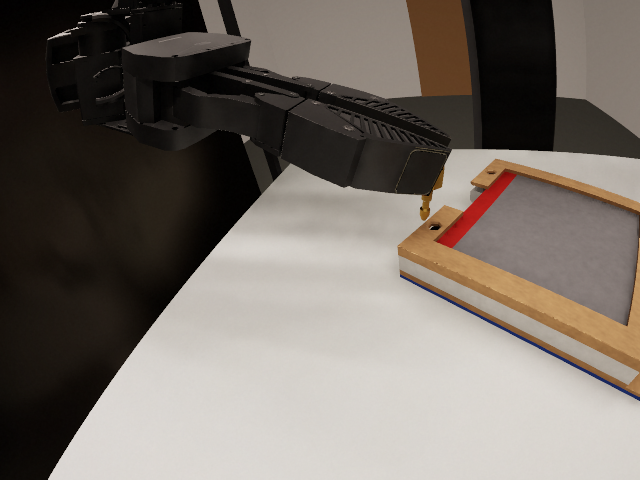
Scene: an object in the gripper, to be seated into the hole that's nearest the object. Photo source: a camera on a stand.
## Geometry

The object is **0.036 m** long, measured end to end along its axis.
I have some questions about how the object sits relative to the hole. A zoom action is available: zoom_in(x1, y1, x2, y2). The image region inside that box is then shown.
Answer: zoom_in(360, 170, 460, 270)
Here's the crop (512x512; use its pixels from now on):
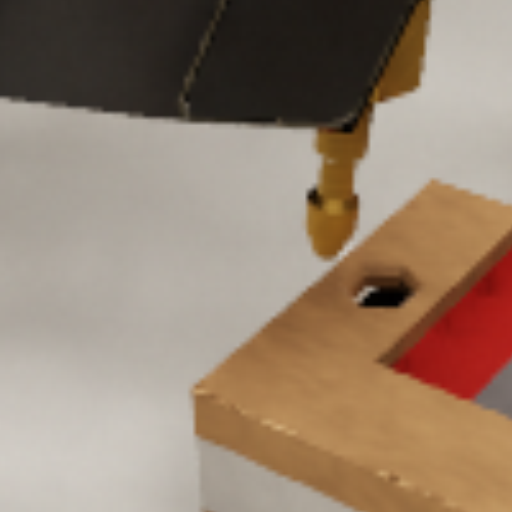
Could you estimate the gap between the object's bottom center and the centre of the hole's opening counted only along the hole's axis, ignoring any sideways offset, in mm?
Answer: 8 mm
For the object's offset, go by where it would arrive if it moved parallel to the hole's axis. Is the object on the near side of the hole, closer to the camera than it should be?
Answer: Yes
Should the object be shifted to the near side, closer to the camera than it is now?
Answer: No
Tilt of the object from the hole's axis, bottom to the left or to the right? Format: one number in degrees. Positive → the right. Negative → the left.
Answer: -9
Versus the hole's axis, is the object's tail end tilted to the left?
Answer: No
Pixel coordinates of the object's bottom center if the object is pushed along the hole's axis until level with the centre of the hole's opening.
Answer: (328, 314)
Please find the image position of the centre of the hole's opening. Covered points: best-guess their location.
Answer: (381, 285)
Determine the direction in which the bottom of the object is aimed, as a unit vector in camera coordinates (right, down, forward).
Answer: [0.07, 0.78, 0.62]
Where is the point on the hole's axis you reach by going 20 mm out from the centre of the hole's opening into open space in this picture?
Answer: (376, 139)
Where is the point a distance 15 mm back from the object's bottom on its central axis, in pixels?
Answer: (341, 142)
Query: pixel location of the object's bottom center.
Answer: (325, 255)
